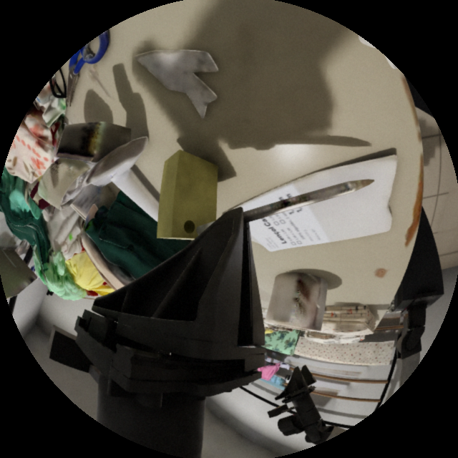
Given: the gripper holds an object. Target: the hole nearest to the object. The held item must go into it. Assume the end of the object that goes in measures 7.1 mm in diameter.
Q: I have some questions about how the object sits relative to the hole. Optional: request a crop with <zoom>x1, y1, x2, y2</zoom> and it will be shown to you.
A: <zoom>150, 180, 250, 280</zoom>
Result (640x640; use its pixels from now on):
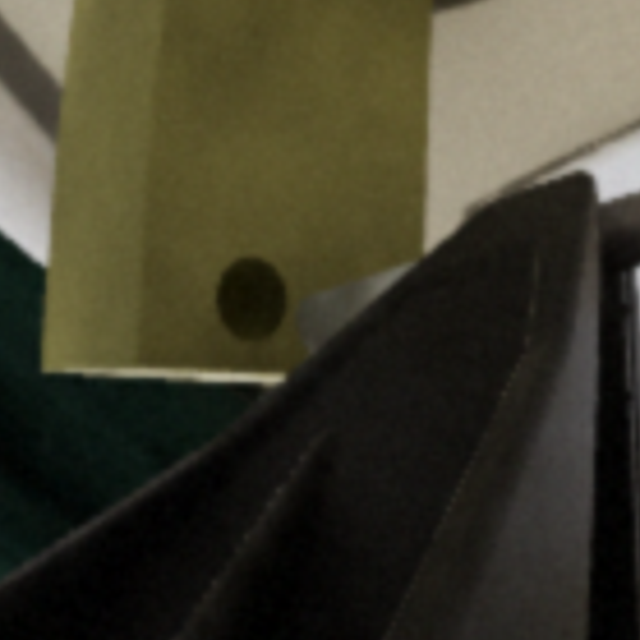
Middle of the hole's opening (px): (252, 299)
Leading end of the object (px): (315, 326)
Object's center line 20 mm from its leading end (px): (466, 280)
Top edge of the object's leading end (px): (307, 296)
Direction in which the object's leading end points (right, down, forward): [-0.88, 0.25, 0.40]
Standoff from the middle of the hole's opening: 9.8 mm
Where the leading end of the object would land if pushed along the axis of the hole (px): (266, 330)
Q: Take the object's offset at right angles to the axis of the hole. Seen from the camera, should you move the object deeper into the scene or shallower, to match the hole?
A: Shallower
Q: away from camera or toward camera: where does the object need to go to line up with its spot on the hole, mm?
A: toward camera, 1.6 mm
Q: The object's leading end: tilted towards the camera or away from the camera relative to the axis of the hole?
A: Towards
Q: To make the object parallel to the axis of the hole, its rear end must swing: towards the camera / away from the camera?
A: Towards
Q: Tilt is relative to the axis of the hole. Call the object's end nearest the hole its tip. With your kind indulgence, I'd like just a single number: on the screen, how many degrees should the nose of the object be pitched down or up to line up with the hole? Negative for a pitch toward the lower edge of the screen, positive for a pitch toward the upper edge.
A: +10°
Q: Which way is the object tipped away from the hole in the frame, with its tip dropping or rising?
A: dropping
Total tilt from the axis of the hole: 20°
